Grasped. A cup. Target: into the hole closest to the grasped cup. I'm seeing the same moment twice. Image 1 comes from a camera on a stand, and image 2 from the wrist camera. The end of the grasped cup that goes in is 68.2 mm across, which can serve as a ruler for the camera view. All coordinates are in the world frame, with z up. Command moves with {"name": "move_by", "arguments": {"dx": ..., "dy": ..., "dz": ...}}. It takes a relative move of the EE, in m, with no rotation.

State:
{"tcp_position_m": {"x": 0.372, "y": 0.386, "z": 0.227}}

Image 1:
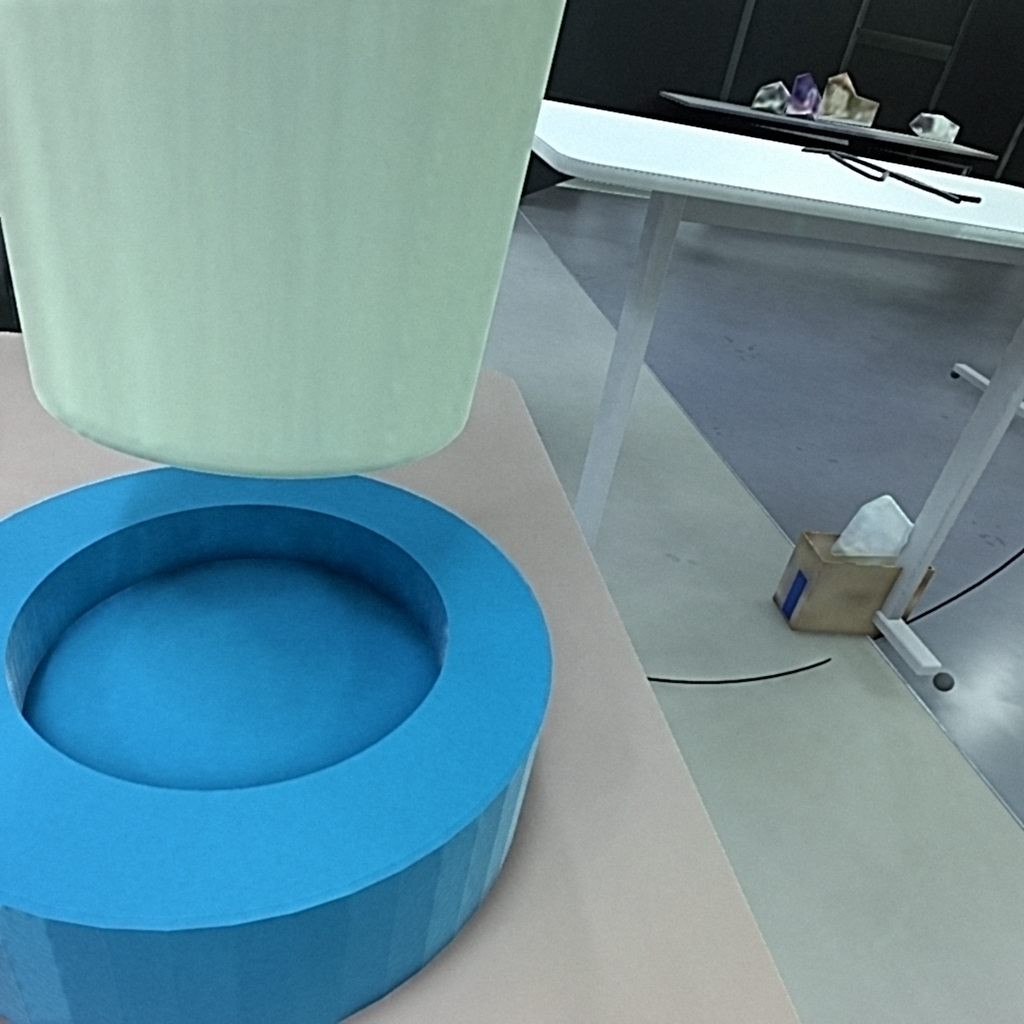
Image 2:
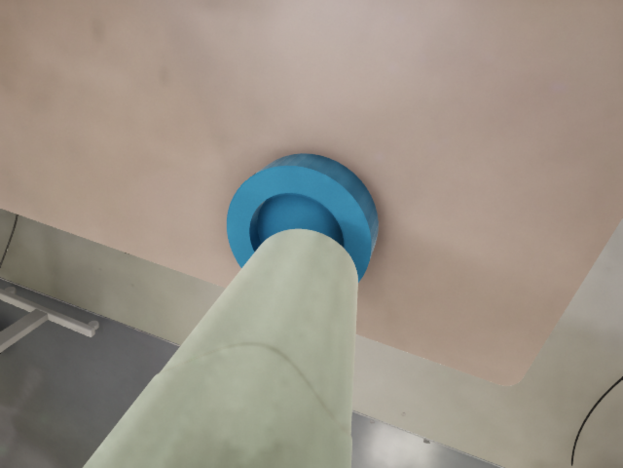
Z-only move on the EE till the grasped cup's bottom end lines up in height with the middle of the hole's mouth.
{"name": "move_by", "arguments": {"dx": 0.000, "dy": 0.000, "dz": -0.033}}
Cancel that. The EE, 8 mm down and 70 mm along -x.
{"name": "move_by", "arguments": {"dx": -0.070, "dy": 0.000, "dz": -0.008}}
